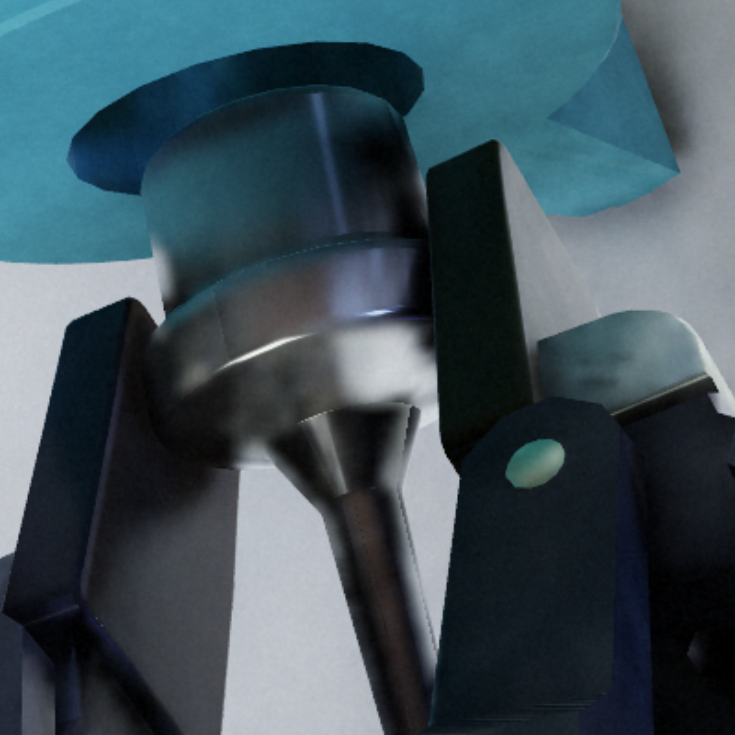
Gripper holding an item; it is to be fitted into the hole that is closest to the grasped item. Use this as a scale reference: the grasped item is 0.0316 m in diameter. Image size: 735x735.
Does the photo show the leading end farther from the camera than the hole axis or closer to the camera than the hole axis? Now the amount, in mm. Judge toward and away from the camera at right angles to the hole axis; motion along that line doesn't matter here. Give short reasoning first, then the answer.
Leading end at (271, 151), hole at (248, 124)
Gap along the axis ≈ 2.3 mm
Pushed straight in, it lands at (266, 129)
Its miss has a component of 9.3 px farther from the camera
Scale that way ≈ 3.72 px/mm
Offset = 9.3 / 3.72 = 2.5 mm
So: farther, 2.5 mm
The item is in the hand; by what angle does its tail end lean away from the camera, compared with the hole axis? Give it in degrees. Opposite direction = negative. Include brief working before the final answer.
If it were straight, the item would be seen about 70° from end-on
It's seen about 63° from end-on
Its tail end leans 70 - 63 = 7° closer to the camera, so its leading end points farther from the camera
So: -7
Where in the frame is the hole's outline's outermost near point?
(230, 54)
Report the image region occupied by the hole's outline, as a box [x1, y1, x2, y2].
[69, 41, 423, 195]
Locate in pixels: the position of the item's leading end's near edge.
(256, 87)
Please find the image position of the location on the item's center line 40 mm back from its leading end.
(383, 589)
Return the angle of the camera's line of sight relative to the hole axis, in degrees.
69°
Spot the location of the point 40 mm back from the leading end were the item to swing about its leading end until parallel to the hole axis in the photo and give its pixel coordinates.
(380, 601)
